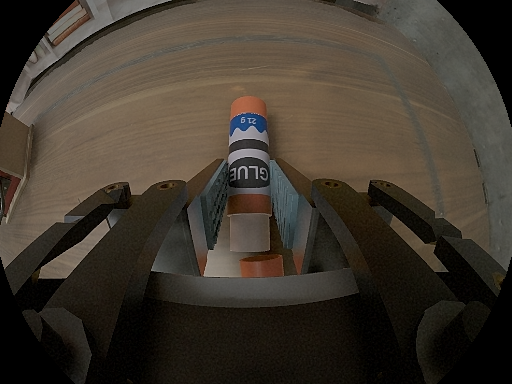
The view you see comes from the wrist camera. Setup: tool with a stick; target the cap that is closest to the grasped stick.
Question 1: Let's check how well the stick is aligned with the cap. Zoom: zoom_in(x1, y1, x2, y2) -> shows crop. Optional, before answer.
zoom_in(160, 110, 330, 280)
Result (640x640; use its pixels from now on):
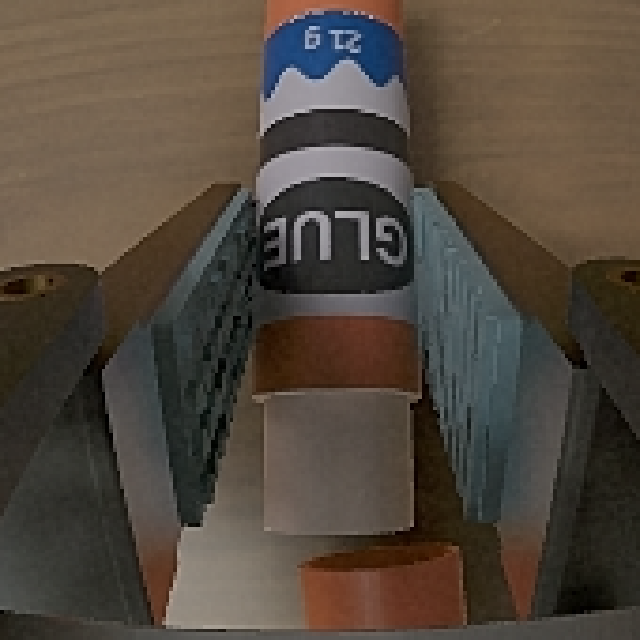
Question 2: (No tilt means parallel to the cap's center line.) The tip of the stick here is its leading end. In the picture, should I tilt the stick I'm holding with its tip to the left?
No
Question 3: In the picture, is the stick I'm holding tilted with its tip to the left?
Yes
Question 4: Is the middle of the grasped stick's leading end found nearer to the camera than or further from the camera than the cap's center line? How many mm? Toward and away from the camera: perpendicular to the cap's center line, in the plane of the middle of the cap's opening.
Can't tell exactly from this view: probably between 9.0 mm nearer and 9.0 mm further. I'd look again from closer, or from another side.
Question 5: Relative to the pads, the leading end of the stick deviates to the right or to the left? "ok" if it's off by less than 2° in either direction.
ok
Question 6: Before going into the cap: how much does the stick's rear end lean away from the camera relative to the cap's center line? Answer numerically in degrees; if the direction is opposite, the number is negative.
1
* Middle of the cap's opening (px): [379, 557]
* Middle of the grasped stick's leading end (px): [339, 527]
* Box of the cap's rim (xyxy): [308, 545, 451, 570]
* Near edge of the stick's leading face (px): [337, 534]
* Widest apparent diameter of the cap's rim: 144 px
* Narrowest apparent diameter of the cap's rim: 21 px
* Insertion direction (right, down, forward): [0.10, 0.97, -0.22]
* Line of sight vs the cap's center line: 82°
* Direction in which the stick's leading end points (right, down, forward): [0.02, 0.97, -0.23]
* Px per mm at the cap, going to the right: 6.2
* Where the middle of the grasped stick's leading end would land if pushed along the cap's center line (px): [343, 565]
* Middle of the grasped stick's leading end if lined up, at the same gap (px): [375, 521]
